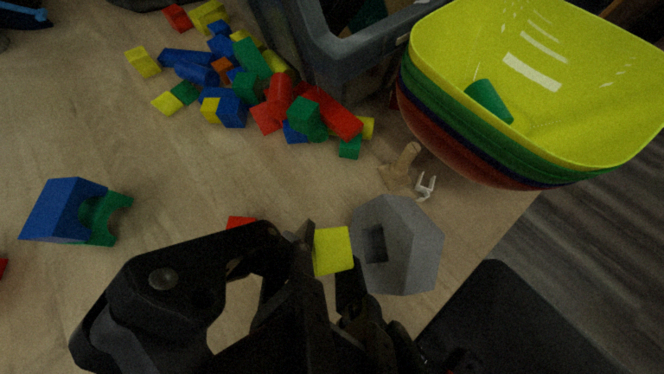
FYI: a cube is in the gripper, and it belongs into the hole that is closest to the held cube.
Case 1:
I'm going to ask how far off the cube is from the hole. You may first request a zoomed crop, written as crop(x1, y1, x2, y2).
crop(290, 190, 400, 300)
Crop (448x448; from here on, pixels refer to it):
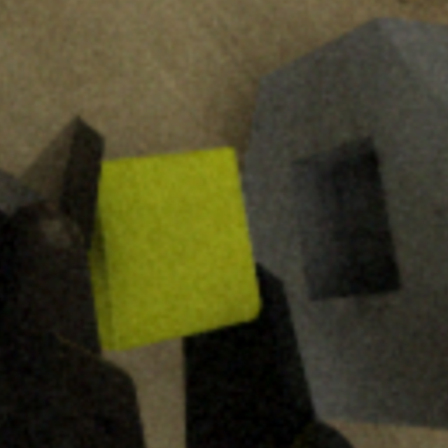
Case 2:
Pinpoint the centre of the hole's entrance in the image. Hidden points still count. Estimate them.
x=339, y=220
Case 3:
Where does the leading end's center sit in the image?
x=208, y=234
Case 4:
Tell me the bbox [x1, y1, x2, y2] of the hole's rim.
[288, 134, 402, 301]
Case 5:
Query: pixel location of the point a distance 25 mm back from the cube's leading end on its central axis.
x=91, y=254
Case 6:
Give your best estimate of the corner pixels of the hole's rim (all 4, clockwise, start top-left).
x=288, y=163, x=372, y=134, x=402, y=290, x=308, y=301
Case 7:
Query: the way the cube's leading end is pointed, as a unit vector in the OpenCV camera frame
[0.87, 0.01, 0.49]
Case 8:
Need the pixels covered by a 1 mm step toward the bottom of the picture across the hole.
4.8
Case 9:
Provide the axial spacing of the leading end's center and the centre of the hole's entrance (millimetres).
33.2 mm
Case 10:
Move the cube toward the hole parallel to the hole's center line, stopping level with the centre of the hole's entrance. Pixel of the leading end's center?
x=340, y=230
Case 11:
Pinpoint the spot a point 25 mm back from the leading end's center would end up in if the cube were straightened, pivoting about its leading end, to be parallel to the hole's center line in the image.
x=90, y=238
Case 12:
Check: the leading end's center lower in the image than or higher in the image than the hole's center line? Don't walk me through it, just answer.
Lower
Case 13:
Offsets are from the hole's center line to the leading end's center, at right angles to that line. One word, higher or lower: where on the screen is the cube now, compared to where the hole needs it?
lower
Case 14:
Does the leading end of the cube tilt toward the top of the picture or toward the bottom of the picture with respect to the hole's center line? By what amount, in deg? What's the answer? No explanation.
Up, 6 deg
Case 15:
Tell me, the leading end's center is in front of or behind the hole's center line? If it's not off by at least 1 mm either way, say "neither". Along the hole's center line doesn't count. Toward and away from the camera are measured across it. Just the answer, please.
neither
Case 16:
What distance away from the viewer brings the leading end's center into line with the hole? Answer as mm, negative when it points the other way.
0.2
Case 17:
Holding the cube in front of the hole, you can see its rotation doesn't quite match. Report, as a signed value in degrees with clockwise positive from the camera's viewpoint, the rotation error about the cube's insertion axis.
+4 degrees
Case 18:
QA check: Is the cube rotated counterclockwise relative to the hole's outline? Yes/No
No
